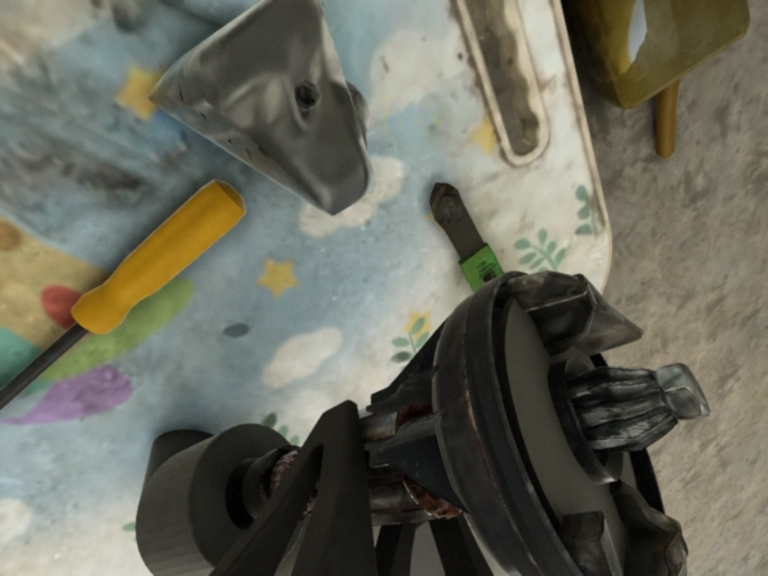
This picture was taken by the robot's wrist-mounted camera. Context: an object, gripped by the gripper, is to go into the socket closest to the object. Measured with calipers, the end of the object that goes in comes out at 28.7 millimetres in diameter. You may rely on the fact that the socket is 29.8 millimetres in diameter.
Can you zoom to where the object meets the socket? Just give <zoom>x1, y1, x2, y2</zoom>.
<zoom>160, 216, 520, 576</zoom>
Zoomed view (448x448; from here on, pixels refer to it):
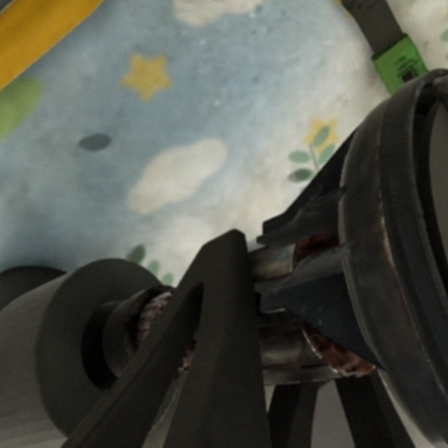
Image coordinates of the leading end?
(136, 338)
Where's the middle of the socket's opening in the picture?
(119, 345)
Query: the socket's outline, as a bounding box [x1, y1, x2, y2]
[80, 300, 152, 393]
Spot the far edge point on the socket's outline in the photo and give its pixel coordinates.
(151, 334)
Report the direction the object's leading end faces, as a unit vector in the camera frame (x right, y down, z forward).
[-0.69, 0.42, 0.60]
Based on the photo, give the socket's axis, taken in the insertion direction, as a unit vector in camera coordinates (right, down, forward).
[-0.77, 0.44, 0.46]
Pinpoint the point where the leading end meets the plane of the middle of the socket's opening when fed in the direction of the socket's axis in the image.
(118, 344)
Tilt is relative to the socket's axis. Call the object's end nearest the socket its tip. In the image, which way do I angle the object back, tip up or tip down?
Tip down
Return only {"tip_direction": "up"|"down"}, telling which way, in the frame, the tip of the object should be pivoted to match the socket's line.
{"tip_direction": "down"}
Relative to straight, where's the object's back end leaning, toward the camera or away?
It's leaning toward the camera.
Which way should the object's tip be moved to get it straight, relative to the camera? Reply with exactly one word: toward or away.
toward
